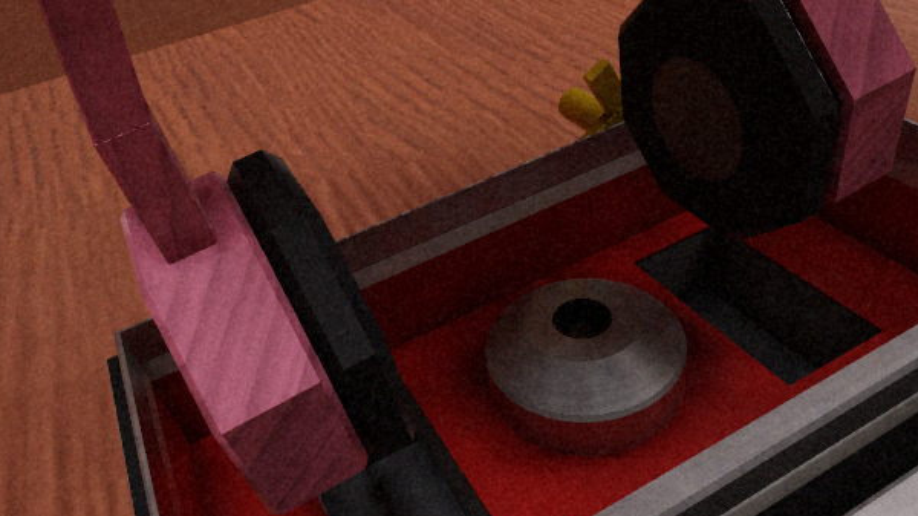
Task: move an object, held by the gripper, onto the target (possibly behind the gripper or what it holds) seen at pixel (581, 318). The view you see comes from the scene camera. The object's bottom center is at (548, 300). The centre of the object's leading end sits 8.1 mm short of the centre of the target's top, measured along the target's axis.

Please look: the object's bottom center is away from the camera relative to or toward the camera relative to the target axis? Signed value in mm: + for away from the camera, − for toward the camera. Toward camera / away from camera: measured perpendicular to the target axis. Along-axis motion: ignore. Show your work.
Bottom at (548, 300), target at (581, 318)
Gap along the axis ≈ 8.1 mm
Pushed straight on, it lands at (551, 333)
Its miss has a component of 12.8 px toward the camera
Scale that way ≈ 3.76 px/mm
Offset = 12.8 / 3.76 = 3.4 mm
So: -3.4

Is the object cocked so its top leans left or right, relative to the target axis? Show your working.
Bottom at (548, 300)
50 mm back along its center line: (504, 34)
If it were straight, that would be at (519, 21)
The difference has a component of 15.5 px left
At about 7.6 px/mm, that's 15.5 / 7.6 = 2.0 mm
Its top leans asin(2.0 / 50) = 2° that way, so its bottom points right
So: Left

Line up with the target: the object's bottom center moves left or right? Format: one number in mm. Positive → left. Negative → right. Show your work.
Bottom at (548, 300), target at (581, 318)
Gap along the axis ≈ 8.1 mm
Pushed straight on, it lands at (551, 333)
Its miss has a component of 31.4 px left
Scale that way ≈ 5.47 px/mm
Offset = 31.4 / 5.47 = 5.7 mm
So: -5.7

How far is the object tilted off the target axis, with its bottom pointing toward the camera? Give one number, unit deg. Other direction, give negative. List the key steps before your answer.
If it were straight, the object would be seen about 48° from end-on
It's seen about 45° from end-on
Its top leans 48 - 45 = 3° toward the camera, so its bottom points away from the camera
So: -3
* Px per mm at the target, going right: 5.4
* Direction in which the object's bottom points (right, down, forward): [0.19, 0.72, 0.67]
